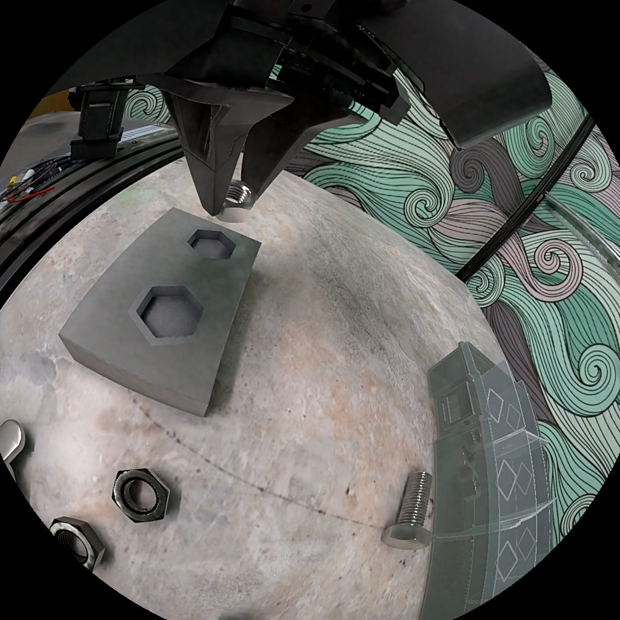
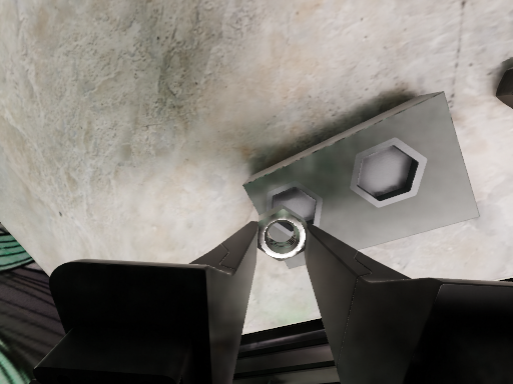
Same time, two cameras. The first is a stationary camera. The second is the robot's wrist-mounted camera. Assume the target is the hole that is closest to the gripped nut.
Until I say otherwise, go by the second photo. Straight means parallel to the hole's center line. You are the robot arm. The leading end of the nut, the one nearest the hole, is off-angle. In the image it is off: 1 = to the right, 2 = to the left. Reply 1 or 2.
2

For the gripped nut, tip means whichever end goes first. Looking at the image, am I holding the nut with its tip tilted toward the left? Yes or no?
Yes

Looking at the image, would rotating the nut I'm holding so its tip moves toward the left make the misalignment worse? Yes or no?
Yes

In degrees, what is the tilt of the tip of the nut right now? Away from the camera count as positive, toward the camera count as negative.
+12°

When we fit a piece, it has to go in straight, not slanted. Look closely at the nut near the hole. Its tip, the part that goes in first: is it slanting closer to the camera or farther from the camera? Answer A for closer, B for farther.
B

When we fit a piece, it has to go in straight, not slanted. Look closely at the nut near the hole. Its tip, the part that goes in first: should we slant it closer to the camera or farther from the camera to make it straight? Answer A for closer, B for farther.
A

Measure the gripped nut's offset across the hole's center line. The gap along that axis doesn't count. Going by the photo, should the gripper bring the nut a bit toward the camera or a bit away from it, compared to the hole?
A bit toward the camera, 1.3 mm.

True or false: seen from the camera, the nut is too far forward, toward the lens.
False

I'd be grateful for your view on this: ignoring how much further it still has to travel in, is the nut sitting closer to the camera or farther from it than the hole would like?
farther

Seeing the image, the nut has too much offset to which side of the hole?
The left

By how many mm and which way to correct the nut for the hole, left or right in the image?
5.4 mm right

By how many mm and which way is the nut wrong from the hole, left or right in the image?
5.4 mm left
